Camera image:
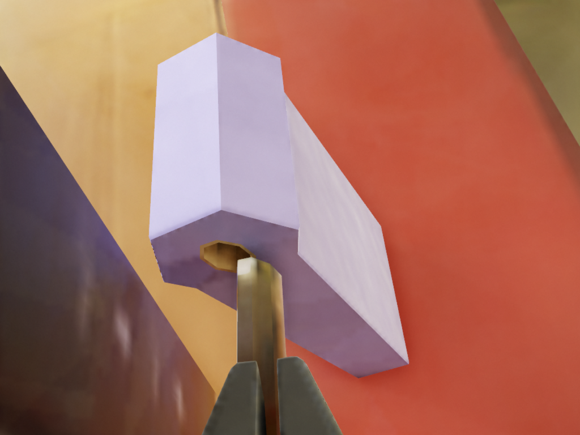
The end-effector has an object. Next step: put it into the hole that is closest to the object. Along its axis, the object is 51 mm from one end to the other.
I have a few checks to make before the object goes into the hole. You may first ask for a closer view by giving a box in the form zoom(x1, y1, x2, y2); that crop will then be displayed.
zoom(150, 195, 390, 435)
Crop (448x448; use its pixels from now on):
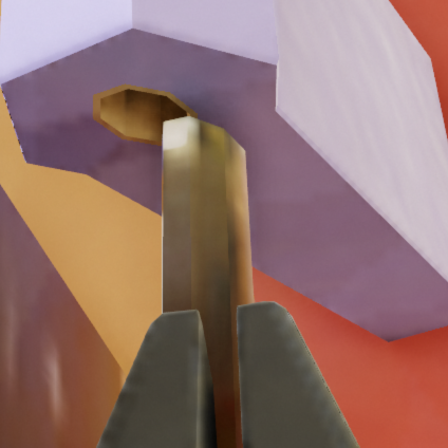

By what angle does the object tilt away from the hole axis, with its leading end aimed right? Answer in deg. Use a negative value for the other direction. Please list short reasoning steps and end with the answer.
Leading end at [203, 140]
20 mm back along its center line: [208, 340]
If it were straight, that would be at [217, 353]
The difference has a component of 8.7 px left
At about 12.46 px/mm, that's 8.7 / 12.46 = 0.7 mm
Its rear end leans asin(0.7 / 20) = 2° that way, so its leading end points right
Final answer: 2

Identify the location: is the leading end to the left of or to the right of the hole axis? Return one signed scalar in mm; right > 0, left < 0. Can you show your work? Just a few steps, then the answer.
Leading end at [203, 140], hole at [145, 116]
Gap along the axis ≈ 2.9 mm
Pushed straight in, it lands at [201, 113]
Its miss has a component of 56.1 px right
Scale that way ≈ 10.85 px/mm
Offset = 56.1 / 10.85 = 5.2 mm
Final answer: 5.2

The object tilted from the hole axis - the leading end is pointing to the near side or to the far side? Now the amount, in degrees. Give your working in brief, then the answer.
If it were straight, the object would be seen about 60° from end-on
It's seen about 52° from end-on
Its rear end leans 60 - 52 = 8° to the near side, so its leading end points to the far side
Final answer: far side, 8°
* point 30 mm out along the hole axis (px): [156, 446]
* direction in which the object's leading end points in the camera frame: [-0.06, -0.73, 0.68]
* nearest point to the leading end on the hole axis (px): [146, 144]
